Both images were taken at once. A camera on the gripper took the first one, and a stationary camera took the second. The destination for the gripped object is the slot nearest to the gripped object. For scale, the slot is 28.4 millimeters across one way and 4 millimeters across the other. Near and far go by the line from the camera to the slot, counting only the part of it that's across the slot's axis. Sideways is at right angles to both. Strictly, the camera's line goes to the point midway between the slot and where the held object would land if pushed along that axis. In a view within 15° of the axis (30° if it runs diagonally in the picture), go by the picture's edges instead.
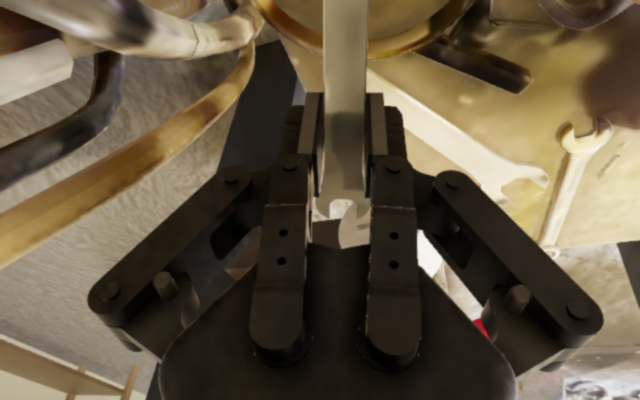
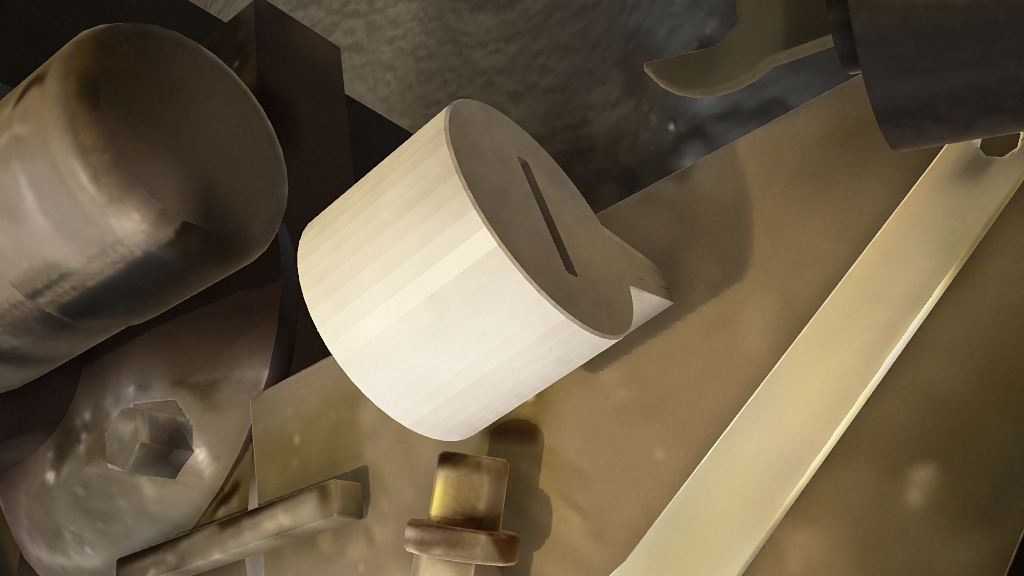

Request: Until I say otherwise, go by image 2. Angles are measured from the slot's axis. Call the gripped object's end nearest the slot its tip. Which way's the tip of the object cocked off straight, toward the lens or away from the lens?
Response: Away

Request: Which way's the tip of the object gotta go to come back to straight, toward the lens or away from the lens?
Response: Toward

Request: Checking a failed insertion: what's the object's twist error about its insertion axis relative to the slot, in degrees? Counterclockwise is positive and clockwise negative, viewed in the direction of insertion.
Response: 2°

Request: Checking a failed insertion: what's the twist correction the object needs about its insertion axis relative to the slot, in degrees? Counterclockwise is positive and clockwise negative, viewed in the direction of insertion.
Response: -2°

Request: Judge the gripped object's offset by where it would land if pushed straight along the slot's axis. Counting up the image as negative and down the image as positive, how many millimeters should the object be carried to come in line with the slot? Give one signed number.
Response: +14.6 mm

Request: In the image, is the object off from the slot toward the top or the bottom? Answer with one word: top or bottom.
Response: top

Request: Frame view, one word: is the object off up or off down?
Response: up

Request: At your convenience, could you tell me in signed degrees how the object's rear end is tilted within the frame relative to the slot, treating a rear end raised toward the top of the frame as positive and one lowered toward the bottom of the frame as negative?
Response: -24°

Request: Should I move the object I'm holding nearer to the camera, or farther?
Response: I should move it farther.

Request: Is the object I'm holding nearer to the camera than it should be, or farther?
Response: It's nearer than it should be.
